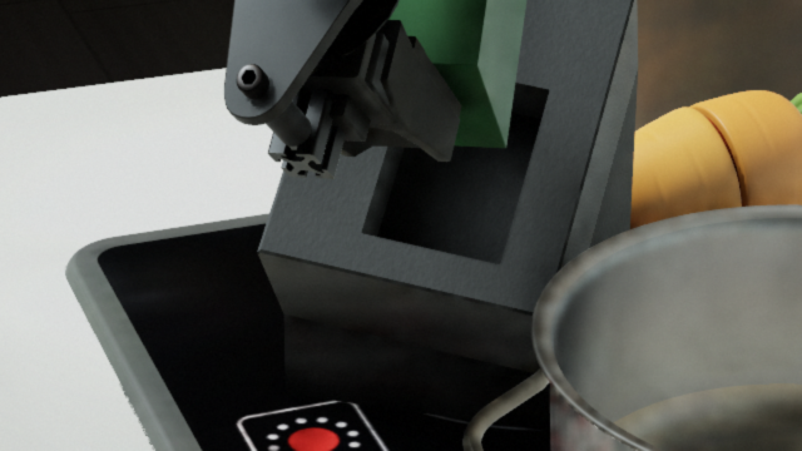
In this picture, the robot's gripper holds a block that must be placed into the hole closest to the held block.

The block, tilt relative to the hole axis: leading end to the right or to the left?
Right
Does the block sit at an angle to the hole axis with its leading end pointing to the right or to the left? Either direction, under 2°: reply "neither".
Right
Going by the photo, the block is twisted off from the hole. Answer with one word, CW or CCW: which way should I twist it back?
CW
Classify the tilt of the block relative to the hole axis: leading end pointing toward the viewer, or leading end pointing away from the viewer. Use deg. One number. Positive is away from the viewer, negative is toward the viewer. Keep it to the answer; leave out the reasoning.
-2
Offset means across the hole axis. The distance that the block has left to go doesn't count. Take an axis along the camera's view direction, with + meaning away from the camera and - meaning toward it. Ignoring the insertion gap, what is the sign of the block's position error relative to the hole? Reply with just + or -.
+
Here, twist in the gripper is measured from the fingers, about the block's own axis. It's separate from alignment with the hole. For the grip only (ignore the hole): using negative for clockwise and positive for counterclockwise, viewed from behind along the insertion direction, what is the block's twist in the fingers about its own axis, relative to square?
5°
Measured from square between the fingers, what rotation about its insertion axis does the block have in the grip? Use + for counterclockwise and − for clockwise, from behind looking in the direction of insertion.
5°
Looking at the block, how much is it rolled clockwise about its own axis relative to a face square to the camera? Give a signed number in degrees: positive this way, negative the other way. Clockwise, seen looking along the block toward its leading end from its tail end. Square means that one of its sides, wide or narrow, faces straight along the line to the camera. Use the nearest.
26
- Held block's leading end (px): (455,64)
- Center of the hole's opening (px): (456,160)
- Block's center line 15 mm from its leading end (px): (443,30)
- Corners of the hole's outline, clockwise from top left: (413,60), (549,89), (500,264), (361,233)
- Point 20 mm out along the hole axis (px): (448,122)
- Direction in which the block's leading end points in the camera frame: [0.19, 0.39, 0.90]
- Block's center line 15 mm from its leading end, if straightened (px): (450,32)
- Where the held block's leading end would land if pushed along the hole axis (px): (464,114)
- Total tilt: 5°
